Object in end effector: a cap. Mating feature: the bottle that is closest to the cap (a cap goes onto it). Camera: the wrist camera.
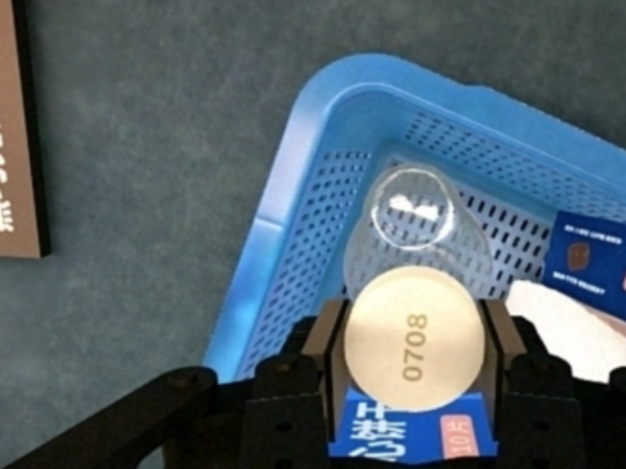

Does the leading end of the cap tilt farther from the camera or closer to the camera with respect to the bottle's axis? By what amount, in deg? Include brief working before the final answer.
If it were straight, the cap would be seen about 22° from end-on
It's seen about 18° from end-on
Its back end leans 22 - 18 = 4° closer to the camera, so its leading end points farther from the camera
Final answer: farther, 4°
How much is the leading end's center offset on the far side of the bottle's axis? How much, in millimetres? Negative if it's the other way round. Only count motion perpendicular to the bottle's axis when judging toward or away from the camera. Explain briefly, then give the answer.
Leading end at (414, 327), bottle at (420, 298)
Gap along the axis ≈ 32.4 mm
Pushed straight on, it lands at (413, 290)
Its miss has a component of 8.3 px closer to the camera
Scale that way ≈ 2.81 px/mm
Offset = 8.3 / 2.81 = 3.0 mm
Final answer: -3.0
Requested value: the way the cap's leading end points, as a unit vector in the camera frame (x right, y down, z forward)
[-0.02, -0.20, 0.98]
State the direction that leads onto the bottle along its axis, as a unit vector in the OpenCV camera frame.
[-0.02, -0.27, 0.96]
